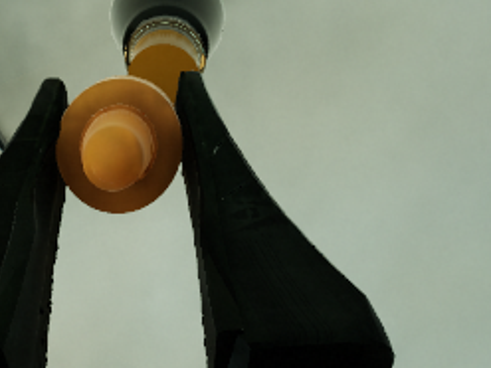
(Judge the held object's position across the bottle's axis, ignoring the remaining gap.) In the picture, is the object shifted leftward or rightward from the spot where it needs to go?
It's shifted leftward.
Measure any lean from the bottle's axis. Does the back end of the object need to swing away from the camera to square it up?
Yes
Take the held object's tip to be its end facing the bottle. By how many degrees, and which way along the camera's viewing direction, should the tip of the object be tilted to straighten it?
25° toward the camera
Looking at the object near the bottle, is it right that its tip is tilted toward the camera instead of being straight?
No
